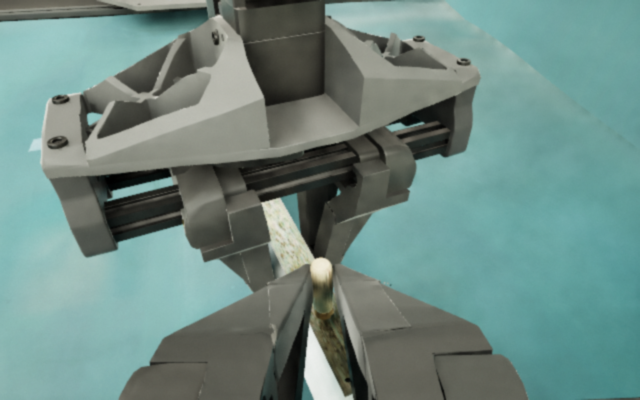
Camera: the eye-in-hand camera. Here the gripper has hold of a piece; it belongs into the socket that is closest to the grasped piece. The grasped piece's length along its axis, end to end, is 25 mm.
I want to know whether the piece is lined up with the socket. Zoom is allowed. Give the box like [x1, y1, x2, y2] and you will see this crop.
[270, 250, 370, 350]
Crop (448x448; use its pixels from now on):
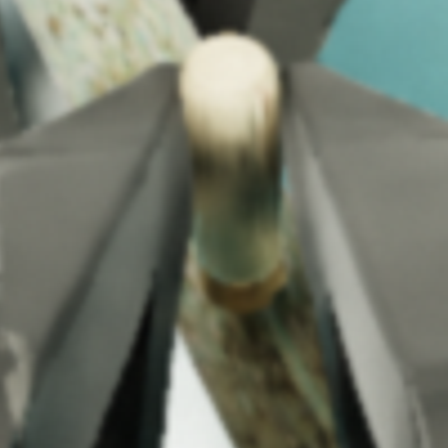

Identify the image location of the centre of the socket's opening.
[242, 272]

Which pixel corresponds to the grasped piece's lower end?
[240, 258]

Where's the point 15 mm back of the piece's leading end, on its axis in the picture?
[232, 141]

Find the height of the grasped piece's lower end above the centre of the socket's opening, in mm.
5.7

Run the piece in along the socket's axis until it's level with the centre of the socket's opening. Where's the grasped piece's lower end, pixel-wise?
[238, 295]

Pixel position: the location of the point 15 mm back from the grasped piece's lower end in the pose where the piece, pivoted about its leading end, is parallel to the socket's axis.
[244, 152]

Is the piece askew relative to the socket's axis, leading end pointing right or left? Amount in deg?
4.0° right

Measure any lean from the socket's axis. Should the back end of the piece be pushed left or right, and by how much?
Right, 4.0°

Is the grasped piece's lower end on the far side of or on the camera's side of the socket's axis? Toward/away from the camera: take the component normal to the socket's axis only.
Camera's side

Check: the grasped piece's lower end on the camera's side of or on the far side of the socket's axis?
Camera's side

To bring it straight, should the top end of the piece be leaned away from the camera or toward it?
Lean it 4.3 degrees toward the camera.

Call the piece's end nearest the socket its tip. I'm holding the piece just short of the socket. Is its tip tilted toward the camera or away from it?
Toward the camera.
